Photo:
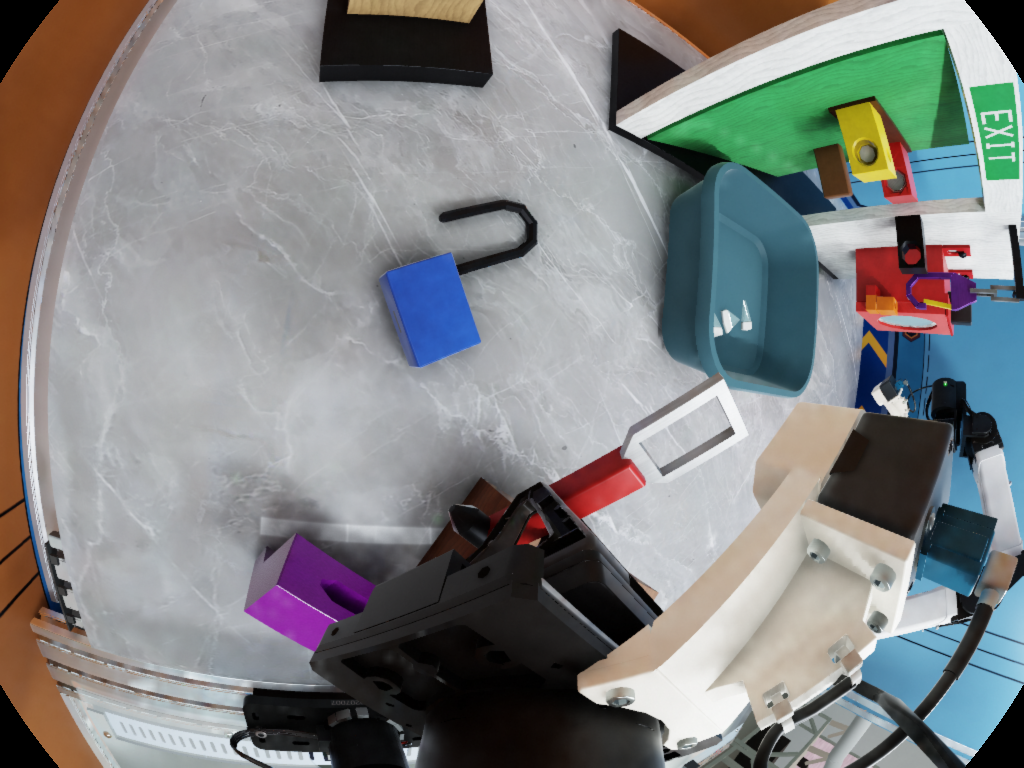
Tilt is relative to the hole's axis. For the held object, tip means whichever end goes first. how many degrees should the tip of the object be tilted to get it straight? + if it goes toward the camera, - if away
+7°

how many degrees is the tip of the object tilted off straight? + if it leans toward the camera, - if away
-7°

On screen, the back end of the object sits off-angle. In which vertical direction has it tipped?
Down

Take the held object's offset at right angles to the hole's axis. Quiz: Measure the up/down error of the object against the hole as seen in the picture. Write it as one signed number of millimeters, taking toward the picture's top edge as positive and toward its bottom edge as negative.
-6.6 mm

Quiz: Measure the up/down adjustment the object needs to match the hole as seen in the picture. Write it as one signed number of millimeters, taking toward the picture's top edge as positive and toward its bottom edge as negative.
+6.6 mm
